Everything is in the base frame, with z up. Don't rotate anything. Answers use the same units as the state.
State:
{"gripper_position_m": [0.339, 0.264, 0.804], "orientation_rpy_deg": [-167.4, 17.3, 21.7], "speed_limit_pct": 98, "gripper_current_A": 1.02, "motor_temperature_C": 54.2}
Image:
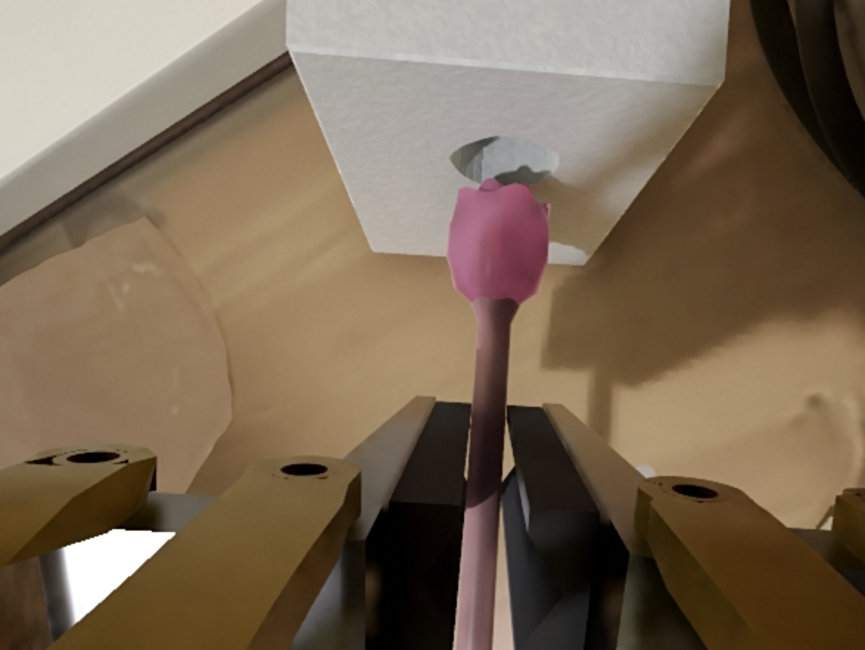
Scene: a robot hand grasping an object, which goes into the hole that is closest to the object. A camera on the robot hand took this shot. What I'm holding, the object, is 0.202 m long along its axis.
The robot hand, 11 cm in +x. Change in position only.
[0.110, 0.000, 0.000]
